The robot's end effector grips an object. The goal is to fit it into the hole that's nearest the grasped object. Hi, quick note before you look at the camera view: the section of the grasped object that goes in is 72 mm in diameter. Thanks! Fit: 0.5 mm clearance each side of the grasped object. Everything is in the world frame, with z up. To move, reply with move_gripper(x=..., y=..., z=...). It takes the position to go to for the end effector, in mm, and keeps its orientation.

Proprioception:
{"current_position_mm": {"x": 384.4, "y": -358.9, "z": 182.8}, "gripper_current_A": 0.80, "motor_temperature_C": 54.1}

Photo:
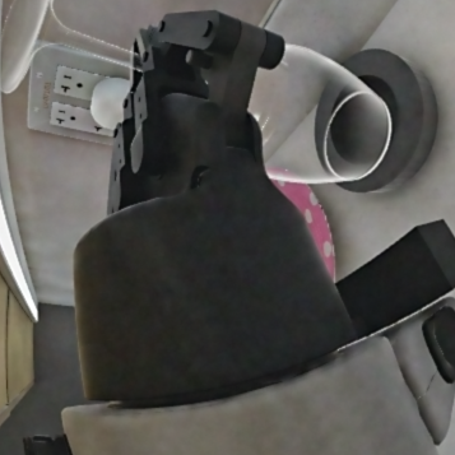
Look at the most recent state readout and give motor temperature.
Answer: 54.1 C
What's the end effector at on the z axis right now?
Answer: 182.8 mm
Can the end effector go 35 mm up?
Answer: move_gripper(x=384.4, y=-358.9, z=217.8)
